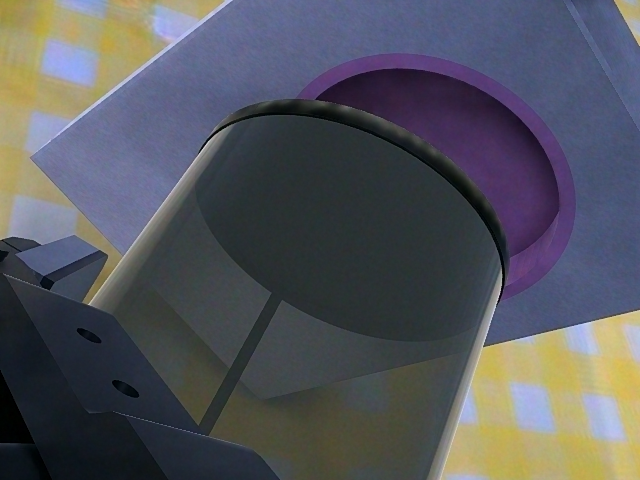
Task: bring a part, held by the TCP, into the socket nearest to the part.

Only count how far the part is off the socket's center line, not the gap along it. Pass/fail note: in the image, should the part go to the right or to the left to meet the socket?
To the right
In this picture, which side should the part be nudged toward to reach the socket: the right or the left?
It should be nudged toward the right.
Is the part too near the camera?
Yes
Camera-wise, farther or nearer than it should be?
Nearer
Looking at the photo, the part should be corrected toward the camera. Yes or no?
No
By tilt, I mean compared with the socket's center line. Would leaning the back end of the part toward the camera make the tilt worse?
No
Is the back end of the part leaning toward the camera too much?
No
